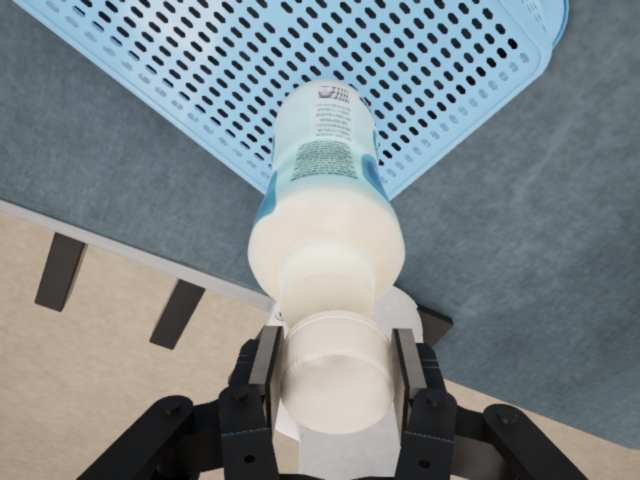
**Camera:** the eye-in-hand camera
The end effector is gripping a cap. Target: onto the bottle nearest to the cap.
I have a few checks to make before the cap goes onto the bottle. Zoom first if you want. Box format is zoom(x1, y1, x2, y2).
zoom(220, 190, 470, 440)
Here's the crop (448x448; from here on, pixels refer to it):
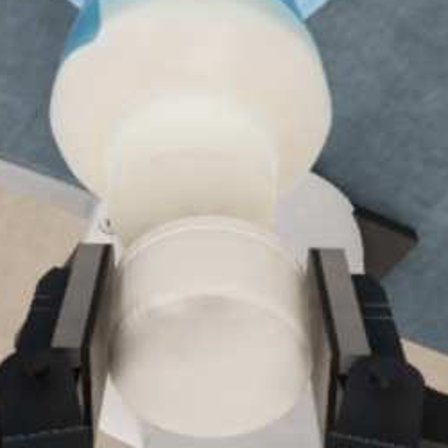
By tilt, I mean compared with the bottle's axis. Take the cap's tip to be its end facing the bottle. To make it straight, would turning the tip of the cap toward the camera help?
Yes
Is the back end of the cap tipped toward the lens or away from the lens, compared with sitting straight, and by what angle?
Toward the lens, 5.6°
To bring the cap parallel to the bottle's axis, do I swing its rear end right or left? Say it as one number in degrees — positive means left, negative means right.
-1.1
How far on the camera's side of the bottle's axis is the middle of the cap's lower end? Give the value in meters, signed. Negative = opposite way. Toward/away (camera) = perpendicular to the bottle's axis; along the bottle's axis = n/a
-0.0132
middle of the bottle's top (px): [192, 213]
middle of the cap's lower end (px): [209, 293]
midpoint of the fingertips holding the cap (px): [209, 299]
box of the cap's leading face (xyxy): [111, 215, 307, 363]
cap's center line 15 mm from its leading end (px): [209, 347]
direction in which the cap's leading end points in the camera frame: [0.02, -0.51, 0.86]
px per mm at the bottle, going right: 4.9
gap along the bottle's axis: 0.0095 m
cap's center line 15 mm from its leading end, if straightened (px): [211, 352]
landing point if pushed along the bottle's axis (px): [208, 259]
